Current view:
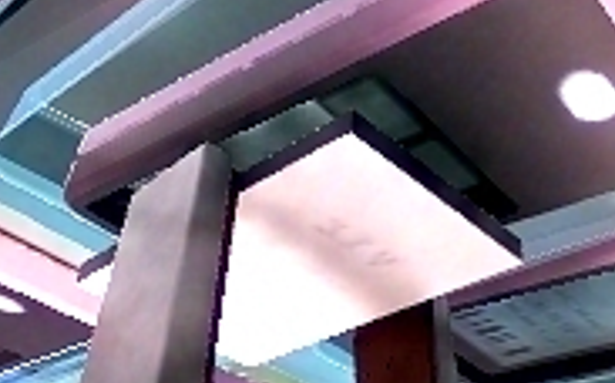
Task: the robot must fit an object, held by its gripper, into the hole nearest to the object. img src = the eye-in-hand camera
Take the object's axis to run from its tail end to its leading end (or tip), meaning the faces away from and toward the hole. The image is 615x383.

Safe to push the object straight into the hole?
No. Roll the object 5° clockwise, as seen from its tail end. Then slide it straight in.
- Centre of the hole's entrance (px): [296, 208]
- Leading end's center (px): [292, 251]
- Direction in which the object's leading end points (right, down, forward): [0.05, -0.73, 0.68]
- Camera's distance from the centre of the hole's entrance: 14.3 cm
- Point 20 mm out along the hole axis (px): [281, 310]
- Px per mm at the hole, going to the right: 5.5
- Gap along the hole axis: 9 mm
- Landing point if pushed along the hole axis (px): [298, 208]
